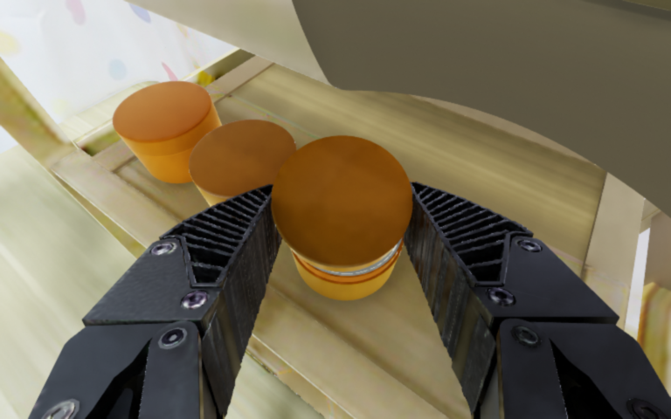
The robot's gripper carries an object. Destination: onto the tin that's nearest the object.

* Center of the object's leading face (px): (341, 206)
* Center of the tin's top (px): (346, 220)
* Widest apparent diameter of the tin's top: 117 px
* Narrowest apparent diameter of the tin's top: 99 px
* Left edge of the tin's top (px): (287, 219)
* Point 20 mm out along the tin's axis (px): (347, 192)
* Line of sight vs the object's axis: 20°
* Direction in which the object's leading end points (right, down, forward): [0.02, 0.33, 0.94]
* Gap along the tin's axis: 11.1 mm
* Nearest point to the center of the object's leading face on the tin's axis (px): (346, 206)
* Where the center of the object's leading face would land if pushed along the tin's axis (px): (341, 220)
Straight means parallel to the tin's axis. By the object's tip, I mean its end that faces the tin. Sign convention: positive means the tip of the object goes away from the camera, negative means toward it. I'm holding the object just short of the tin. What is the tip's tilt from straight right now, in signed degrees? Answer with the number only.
15
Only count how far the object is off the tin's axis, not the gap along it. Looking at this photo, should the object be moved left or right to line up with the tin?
It should be moved right.
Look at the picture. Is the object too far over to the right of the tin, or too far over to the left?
left
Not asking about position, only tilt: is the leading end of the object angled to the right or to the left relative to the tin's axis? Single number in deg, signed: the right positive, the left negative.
0
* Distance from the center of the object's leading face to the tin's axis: 2.1 mm
